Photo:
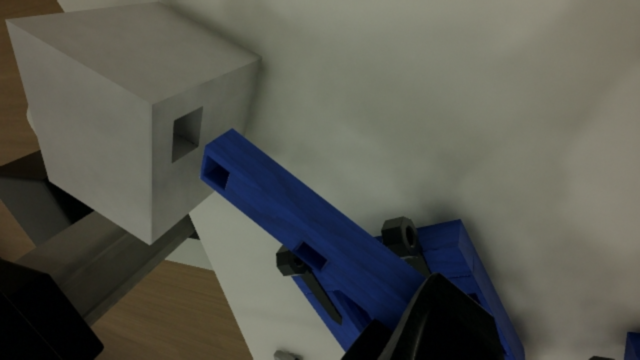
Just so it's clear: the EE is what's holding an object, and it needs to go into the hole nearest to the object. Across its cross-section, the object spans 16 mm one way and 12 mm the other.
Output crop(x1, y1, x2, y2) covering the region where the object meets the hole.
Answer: crop(130, 70, 380, 320)
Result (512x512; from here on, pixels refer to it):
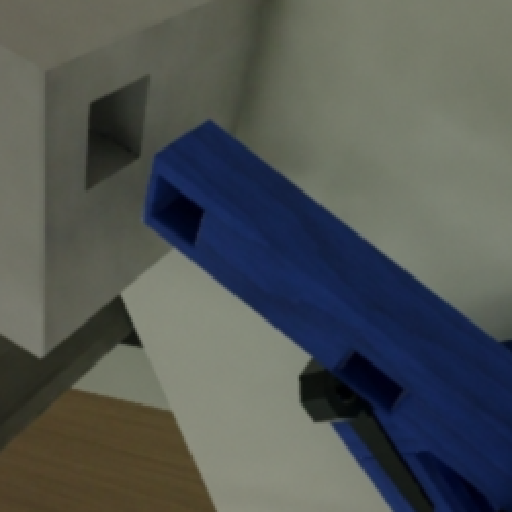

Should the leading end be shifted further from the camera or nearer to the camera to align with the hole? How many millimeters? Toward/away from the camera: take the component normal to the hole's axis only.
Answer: 0.1 mm further

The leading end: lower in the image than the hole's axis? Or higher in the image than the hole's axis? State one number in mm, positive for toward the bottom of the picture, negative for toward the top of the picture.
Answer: 0.5

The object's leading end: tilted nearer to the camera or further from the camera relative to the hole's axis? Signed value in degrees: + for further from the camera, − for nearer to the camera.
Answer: -2
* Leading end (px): (174, 169)
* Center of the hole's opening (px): (117, 132)
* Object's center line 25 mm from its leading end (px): (300, 268)
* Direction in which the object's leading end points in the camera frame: [-0.79, -0.61, 0.08]
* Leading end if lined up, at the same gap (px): (176, 167)
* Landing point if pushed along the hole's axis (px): (115, 135)
